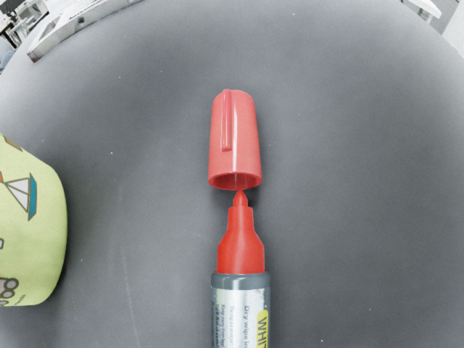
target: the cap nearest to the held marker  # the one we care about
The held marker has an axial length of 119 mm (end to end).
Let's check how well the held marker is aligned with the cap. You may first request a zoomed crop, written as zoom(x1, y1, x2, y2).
zoom(180, 150, 330, 300)
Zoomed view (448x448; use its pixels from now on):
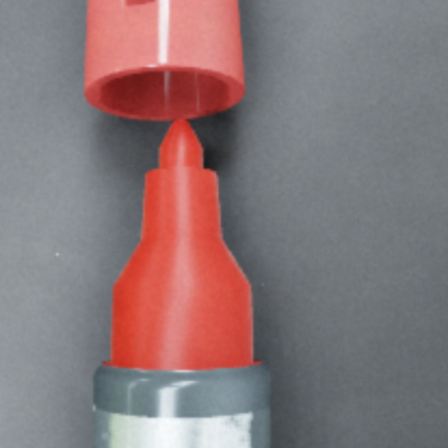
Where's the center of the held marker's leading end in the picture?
(180,119)
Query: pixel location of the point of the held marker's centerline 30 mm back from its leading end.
(182,399)
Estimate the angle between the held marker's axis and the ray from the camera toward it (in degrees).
72 degrees
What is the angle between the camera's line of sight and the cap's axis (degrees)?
70 degrees
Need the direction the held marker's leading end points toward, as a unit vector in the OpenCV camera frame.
[0.00, -0.93, 0.38]
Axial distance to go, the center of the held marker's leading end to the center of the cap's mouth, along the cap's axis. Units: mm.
2.7 mm
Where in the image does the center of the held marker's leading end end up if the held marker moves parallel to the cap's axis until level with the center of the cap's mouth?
(180,95)
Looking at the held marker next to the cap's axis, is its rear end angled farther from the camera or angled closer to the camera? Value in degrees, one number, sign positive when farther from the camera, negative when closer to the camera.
0
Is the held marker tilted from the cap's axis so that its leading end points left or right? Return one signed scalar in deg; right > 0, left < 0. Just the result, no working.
1
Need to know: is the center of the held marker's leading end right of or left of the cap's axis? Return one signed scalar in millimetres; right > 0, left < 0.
1.7
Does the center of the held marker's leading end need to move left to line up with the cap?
yes
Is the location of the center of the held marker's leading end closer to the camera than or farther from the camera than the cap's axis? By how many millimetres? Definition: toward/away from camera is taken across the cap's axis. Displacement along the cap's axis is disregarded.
closer, 0.2 mm
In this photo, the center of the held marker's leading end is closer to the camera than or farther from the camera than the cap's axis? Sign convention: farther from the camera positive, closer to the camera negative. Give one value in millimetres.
-0.2
